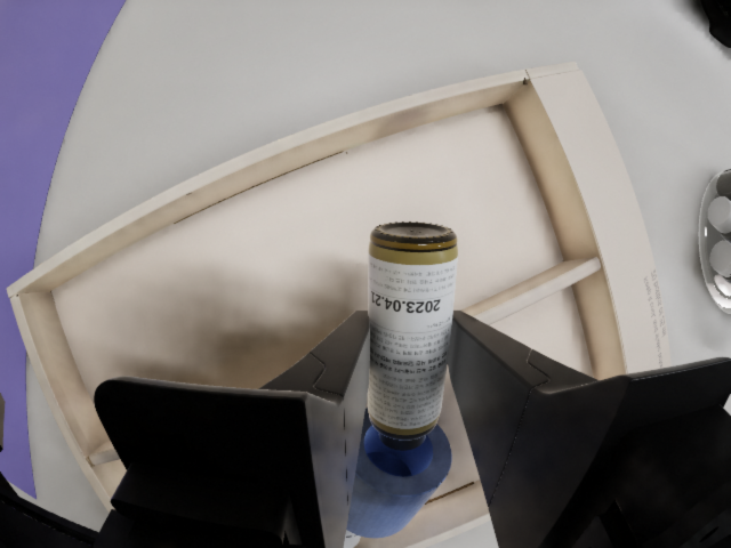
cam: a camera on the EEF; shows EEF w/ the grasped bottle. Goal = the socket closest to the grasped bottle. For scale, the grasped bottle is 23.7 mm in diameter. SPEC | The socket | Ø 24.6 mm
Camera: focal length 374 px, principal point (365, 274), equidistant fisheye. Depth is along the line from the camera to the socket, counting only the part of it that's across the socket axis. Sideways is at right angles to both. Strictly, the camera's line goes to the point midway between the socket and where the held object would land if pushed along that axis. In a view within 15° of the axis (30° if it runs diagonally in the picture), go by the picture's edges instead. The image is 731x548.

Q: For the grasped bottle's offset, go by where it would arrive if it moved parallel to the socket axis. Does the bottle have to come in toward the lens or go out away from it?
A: in
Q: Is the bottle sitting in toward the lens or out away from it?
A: out
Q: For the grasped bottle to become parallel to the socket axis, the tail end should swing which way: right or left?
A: Right
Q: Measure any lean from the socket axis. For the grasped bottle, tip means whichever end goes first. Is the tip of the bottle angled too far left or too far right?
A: Too far right
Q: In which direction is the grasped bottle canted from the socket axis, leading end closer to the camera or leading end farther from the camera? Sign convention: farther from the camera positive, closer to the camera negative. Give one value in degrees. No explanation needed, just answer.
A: -6.1
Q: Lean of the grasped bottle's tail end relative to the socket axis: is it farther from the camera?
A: Yes
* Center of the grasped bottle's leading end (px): (402, 434)
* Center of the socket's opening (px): (399, 446)
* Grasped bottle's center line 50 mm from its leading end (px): (410, 299)
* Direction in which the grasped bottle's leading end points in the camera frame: [0.00, 0.95, 0.32]
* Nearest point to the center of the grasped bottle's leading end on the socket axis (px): (402, 440)
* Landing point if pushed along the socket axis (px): (399, 439)
